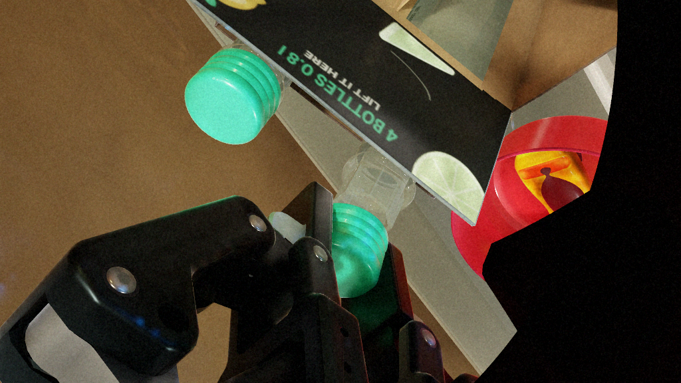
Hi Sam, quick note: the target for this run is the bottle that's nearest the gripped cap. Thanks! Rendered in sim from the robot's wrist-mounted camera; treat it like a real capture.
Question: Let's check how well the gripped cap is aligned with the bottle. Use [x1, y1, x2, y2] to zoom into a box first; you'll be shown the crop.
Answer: [270, 140, 410, 280]
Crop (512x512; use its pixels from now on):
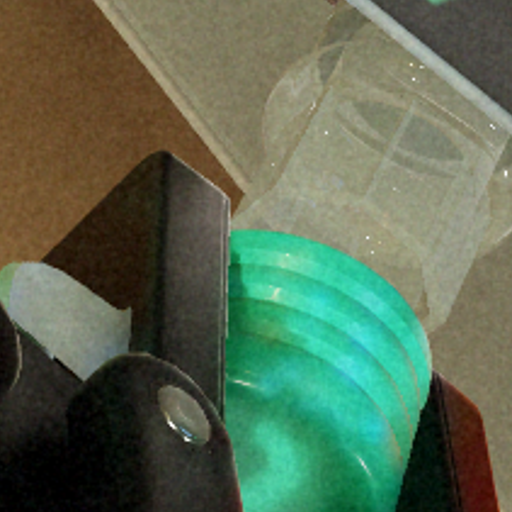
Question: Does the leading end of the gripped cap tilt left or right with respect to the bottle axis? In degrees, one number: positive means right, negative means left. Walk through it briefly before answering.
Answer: Leading end at [284, 333]
10 mm back along its center line: [255, 421]
If it were straight, that would be at [240, 417]
The difference has a component of 14.7 px right
At about 12.22 px/mm, that's 14.7 / 12.22 = 1.2 mm
Its tail end leans asin(1.2 / 10) = 7° that way, so its leading end points left
Answer: -7
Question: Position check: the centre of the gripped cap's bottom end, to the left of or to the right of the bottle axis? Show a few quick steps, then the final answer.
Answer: Leading end at [284, 333], bottle at [335, 273]
Gap along the axis ≈ 8.3 mm
Pushed straight on, it lands at [318, 267]
Its miss has a component of 18.4 px left
Scale that way ≈ 11.49 px/mm
Offset = 18.4 / 11.49 = 1.6 mm
Answer: left
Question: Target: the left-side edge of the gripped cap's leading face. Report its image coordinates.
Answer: [142, 275]
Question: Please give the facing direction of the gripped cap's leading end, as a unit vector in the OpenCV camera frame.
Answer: [0.25, -0.68, 0.69]
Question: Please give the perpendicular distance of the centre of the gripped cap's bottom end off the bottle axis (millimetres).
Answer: 1.7 mm
